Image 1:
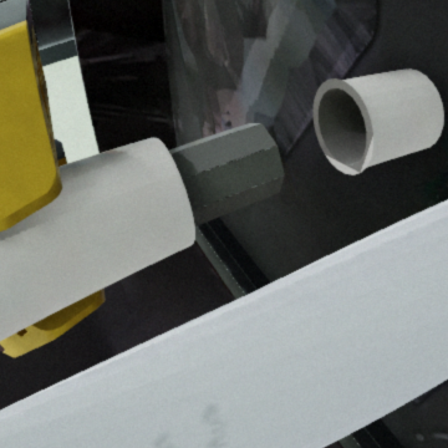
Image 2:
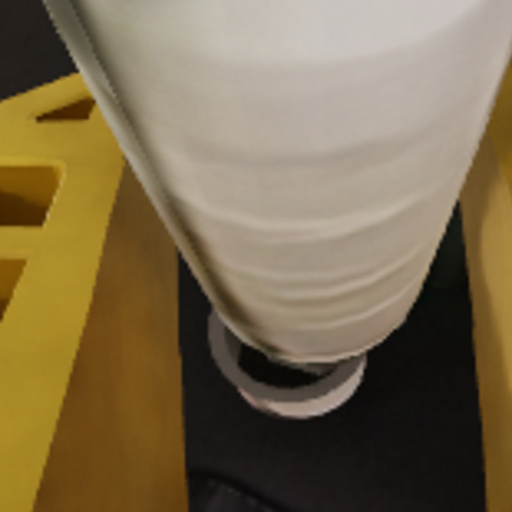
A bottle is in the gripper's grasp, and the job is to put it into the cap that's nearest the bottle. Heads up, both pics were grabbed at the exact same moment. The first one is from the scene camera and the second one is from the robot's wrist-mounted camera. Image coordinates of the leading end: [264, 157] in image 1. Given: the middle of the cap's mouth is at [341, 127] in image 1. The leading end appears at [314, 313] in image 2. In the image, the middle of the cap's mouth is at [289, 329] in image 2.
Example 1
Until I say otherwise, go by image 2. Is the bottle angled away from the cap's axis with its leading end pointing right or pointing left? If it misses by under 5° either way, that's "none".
none
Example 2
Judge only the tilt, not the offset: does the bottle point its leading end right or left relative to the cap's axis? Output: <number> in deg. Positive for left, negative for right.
1.0
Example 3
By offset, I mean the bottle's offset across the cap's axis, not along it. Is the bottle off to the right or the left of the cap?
It's off to the right.
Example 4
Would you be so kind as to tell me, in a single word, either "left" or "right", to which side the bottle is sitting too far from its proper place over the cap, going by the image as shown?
right
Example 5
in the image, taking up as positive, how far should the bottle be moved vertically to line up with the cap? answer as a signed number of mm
+2.6 mm
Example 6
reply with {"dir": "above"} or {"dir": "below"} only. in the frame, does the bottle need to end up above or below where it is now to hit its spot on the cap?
{"dir": "above"}
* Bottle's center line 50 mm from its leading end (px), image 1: [48, 240]
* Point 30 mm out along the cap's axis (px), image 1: [225, 162]
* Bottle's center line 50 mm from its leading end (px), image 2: [308, 177]
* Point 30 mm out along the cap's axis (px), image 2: [277, 274]
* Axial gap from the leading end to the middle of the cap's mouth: 19.2 mm
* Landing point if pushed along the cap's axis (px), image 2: [318, 344]
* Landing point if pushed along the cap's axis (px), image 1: [333, 136]
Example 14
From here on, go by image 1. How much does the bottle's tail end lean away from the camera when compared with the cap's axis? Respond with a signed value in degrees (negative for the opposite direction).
0.5
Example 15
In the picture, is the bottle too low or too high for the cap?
It's too low in the picture.
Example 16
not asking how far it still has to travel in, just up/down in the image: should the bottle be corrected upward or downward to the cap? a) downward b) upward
b
